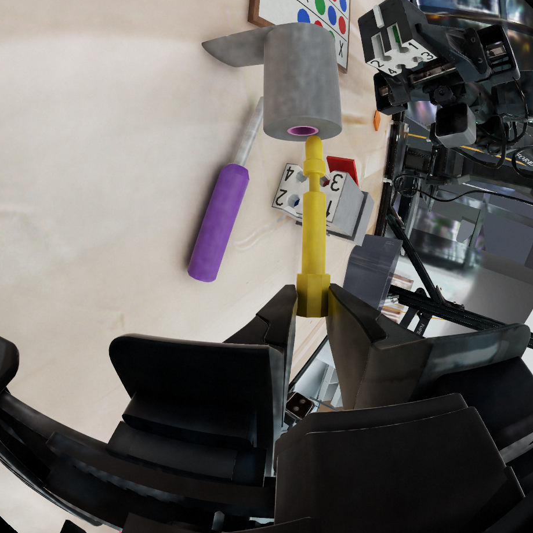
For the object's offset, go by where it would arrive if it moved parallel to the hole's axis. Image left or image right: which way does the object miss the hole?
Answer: Image right

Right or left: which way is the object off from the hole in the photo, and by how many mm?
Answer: Right, 4.6 mm

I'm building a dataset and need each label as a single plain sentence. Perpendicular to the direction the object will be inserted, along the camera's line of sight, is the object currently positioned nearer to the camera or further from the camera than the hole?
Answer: It is positioned further from the camera.

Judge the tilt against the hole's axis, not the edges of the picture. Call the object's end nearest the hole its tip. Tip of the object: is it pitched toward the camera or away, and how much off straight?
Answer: Away, 9°
